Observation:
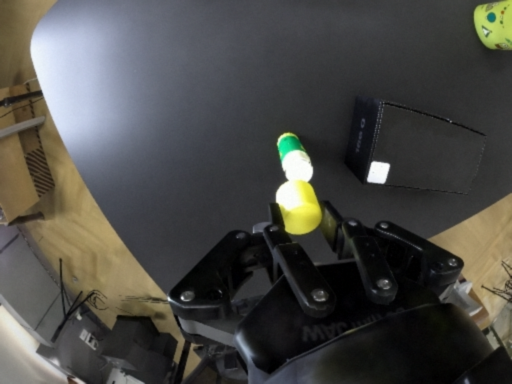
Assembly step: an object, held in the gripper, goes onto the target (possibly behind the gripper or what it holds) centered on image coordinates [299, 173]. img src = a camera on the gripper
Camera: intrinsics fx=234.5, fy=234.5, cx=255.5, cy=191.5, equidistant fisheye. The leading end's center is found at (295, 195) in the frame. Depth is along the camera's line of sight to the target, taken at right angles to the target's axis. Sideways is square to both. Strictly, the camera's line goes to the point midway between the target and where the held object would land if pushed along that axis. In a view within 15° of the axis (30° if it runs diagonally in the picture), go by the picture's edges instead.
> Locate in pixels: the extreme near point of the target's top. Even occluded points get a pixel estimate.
(296, 160)
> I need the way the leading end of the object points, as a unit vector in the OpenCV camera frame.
[-0.03, -0.59, 0.81]
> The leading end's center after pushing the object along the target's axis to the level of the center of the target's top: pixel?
(290, 178)
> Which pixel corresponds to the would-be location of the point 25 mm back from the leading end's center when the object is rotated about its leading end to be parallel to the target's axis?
(299, 211)
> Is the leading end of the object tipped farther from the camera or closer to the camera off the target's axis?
closer
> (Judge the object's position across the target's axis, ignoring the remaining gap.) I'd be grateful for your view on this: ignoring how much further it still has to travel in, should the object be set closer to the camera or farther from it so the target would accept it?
closer
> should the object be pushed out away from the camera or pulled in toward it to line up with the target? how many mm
pulled in toward the camera, 2 mm
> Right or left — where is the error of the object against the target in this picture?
Left
